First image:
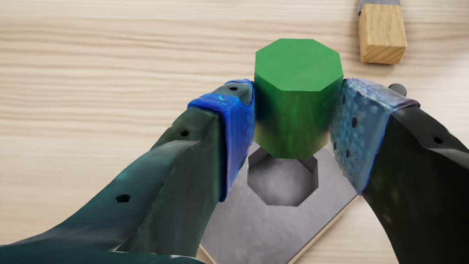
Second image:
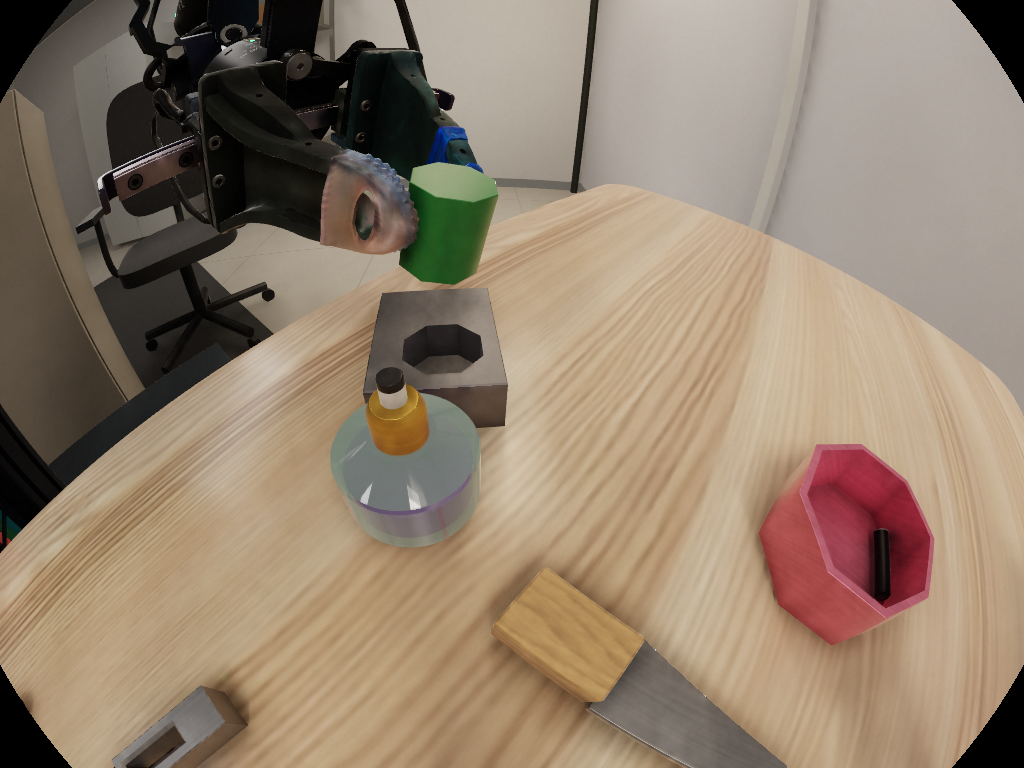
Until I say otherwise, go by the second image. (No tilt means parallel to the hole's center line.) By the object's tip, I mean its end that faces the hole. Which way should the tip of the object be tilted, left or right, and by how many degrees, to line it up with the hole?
Right, 10 degrees
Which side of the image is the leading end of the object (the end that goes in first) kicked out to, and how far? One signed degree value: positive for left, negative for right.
10°
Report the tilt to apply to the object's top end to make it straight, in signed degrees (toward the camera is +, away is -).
-11°
